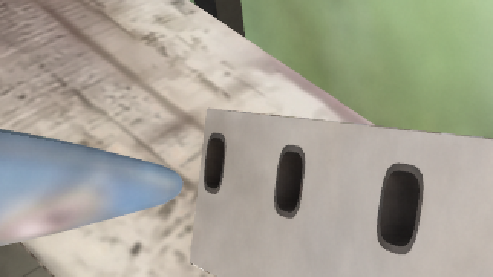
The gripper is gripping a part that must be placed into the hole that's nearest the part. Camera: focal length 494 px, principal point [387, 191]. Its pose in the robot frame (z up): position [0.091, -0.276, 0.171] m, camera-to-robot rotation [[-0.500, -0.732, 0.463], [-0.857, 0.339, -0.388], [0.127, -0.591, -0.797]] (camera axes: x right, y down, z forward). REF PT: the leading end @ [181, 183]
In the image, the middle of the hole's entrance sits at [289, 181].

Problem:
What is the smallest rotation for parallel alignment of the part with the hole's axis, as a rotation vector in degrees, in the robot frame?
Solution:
[3, 1, -2]
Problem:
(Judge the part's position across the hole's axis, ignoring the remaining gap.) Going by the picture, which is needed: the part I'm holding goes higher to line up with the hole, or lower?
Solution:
higher
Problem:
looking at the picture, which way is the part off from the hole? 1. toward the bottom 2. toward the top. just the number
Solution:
1
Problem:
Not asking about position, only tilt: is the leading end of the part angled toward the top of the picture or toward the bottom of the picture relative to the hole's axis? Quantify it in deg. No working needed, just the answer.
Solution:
3° up
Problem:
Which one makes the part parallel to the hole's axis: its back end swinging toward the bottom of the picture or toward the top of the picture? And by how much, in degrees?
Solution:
3° up
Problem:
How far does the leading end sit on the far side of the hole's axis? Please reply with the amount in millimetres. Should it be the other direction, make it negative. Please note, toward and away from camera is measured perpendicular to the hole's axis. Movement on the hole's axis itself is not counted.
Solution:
0
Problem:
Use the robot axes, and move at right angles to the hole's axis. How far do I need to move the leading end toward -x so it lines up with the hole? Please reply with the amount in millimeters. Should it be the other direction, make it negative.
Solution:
-1
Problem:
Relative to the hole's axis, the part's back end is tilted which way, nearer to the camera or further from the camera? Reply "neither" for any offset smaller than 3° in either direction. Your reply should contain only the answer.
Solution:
neither
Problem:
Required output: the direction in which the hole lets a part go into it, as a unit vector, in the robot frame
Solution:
[0.00, -0.84, -0.54]
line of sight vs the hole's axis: 52°
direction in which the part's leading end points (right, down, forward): [0.67, -0.03, 0.75]
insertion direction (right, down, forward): [0.65, 0.03, 0.76]
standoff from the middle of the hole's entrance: 25 mm
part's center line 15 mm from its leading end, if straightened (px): [95, 180]
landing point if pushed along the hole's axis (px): [287, 188]
